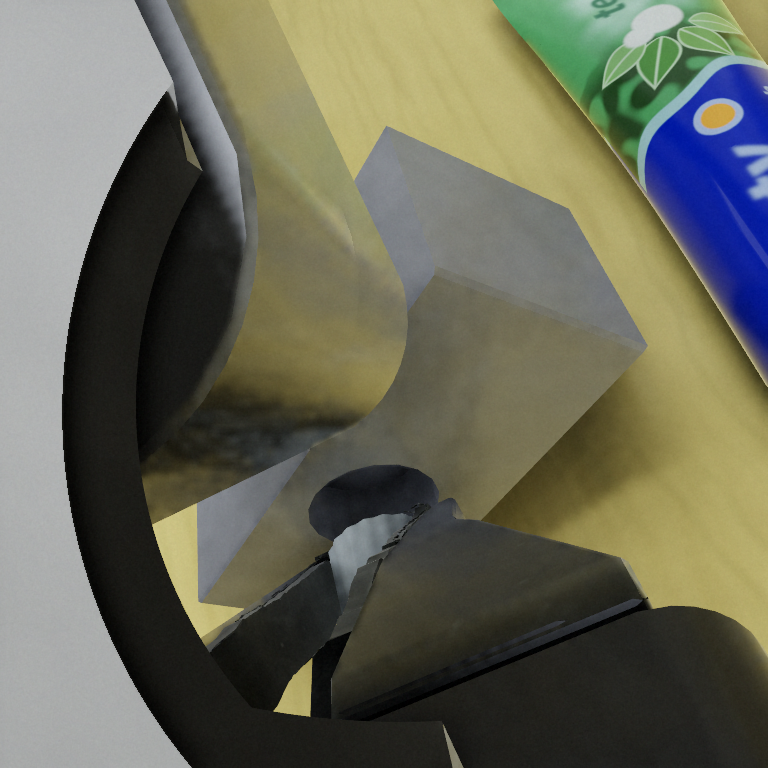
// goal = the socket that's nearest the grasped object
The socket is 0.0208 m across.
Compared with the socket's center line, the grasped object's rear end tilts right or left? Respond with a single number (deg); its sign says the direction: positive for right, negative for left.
0.6
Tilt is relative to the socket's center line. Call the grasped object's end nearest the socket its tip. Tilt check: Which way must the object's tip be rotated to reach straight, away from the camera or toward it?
The tip must be rotated 3.0° toward the camera.
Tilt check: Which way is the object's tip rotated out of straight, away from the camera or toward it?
The tip is rotated 3.0° away from the camera.
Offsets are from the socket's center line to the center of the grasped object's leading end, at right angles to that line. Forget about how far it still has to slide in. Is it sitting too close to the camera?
No
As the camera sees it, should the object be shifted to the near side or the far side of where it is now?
the near side
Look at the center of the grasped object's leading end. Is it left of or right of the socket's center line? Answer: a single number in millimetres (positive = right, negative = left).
0.1
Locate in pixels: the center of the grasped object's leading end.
(383, 547)
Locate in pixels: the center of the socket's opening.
(374, 507)
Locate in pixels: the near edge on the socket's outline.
(366, 466)
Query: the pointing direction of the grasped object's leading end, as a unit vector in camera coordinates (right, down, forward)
[-0.17, -0.66, 0.73]
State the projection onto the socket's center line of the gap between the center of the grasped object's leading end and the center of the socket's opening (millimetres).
4.5
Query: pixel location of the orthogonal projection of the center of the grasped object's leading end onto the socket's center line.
(379, 531)
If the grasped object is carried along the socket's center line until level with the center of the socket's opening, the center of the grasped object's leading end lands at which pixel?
(378, 523)
